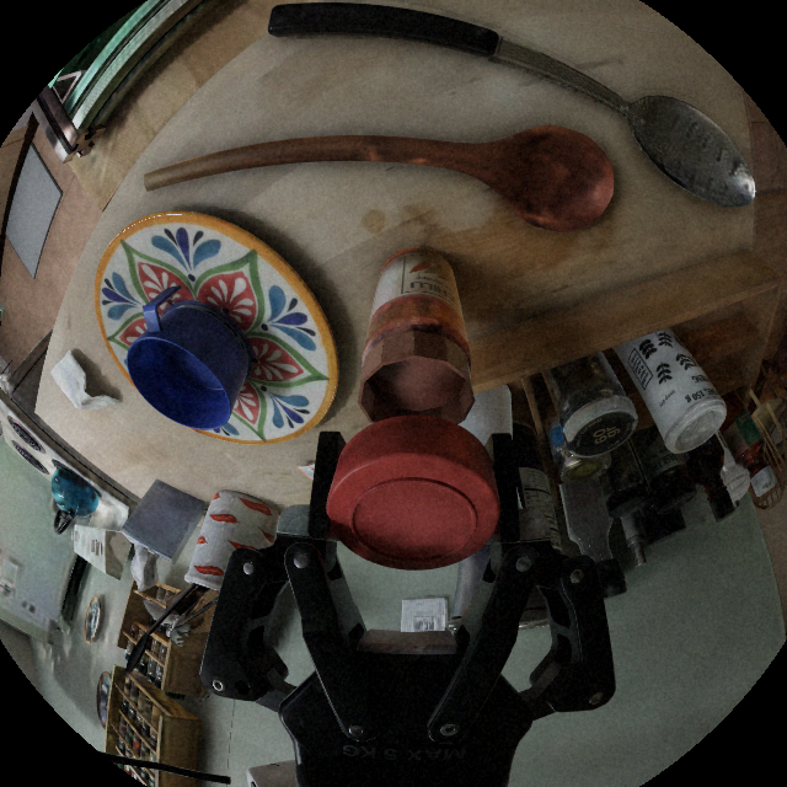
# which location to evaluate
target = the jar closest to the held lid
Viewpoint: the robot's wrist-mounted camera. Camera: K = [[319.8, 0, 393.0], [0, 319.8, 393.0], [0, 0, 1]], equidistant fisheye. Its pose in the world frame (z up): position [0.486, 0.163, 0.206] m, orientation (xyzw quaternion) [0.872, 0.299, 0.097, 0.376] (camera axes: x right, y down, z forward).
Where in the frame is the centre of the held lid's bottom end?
(414, 483)

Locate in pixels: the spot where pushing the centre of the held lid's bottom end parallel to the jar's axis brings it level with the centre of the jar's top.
(416, 406)

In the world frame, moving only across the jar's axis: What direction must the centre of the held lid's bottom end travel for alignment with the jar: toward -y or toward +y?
+y

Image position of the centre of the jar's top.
(416, 402)

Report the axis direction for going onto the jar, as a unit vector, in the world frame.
[0.00, 0.00, -1.00]

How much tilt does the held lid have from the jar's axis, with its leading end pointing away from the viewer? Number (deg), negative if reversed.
20

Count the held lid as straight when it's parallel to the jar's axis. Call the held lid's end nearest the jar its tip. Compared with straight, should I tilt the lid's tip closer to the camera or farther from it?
Closer to the camera.

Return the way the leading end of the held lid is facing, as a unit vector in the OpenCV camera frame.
[0.08, -0.43, 0.90]

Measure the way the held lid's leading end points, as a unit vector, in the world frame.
[0.22, -0.26, -0.94]

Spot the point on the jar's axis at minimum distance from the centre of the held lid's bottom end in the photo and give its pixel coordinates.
(414, 480)

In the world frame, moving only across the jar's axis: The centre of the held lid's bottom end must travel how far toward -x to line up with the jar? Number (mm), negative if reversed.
1.6

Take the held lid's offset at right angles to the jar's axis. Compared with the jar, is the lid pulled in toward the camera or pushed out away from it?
Pushed out

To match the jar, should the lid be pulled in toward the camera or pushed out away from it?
Pulled in

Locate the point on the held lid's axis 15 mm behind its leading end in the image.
(413, 514)
